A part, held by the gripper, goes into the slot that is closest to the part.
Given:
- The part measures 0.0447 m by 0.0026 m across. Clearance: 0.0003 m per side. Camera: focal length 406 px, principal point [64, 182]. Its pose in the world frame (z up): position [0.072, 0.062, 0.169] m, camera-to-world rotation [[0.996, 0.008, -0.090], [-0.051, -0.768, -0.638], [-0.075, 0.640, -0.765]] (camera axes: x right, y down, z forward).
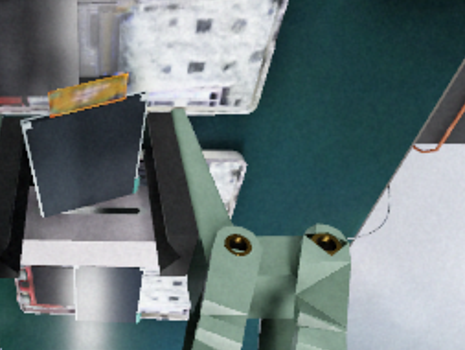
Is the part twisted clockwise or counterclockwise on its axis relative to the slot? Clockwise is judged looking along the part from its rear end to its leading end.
counterclockwise

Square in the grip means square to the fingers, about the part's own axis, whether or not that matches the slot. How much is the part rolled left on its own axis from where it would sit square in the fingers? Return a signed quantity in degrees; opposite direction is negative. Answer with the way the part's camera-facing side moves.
-16

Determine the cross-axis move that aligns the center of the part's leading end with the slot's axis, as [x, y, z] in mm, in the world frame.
[-0.5, -1.1, 2.3]

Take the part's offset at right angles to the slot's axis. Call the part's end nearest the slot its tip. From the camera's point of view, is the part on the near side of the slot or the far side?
The far side.

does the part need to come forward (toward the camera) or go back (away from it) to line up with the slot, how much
forward, 2.5 mm

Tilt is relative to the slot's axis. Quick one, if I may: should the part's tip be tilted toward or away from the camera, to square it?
Away

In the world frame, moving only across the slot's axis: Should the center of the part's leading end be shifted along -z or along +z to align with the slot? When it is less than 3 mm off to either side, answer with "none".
none

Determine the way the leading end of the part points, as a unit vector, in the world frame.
[0.00, -0.96, -0.29]

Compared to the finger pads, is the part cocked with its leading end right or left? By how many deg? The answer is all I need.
0°
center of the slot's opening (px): [89, 210]
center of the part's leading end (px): [90, 203]
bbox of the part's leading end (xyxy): [42, 190, 137, 217]
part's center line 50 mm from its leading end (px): [87, 129]
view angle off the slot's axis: 21°
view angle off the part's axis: 31°
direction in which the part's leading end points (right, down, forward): [0.08, 0.55, 0.83]
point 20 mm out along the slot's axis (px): [88, 192]
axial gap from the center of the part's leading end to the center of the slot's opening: 1.8 mm
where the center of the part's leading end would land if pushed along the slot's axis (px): [90, 205]
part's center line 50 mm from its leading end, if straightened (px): [87, 148]
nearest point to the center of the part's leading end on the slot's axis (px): [89, 209]
